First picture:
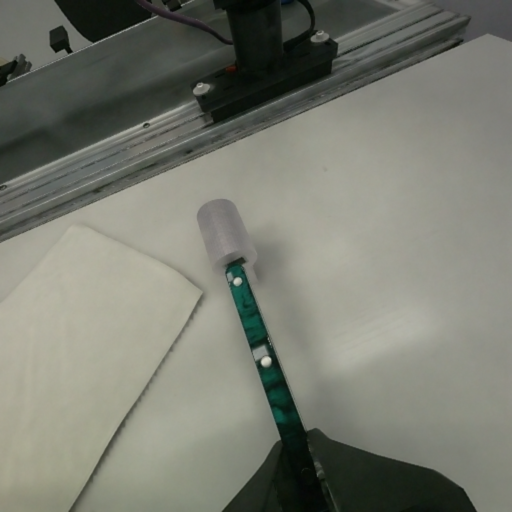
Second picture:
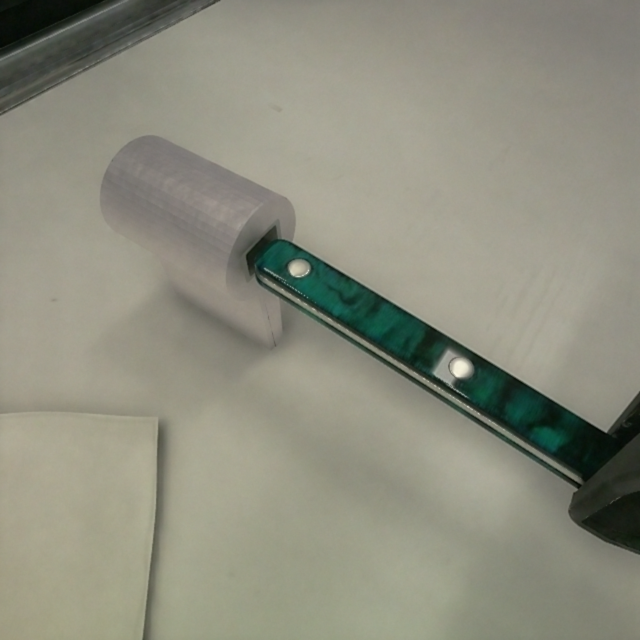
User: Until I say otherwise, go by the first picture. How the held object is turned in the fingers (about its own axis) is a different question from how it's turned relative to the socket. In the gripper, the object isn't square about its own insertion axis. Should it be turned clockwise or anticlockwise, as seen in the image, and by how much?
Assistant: clockwise, 4.6°

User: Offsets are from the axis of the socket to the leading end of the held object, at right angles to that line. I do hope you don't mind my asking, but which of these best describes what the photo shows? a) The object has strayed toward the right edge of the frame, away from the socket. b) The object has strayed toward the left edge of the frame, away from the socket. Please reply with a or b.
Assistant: b

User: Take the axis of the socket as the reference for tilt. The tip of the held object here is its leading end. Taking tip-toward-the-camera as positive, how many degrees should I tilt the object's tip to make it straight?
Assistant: -5.2 degrees

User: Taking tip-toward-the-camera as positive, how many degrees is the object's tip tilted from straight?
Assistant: 5.2 degrees

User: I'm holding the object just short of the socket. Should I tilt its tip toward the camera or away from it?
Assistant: Away from the camera.
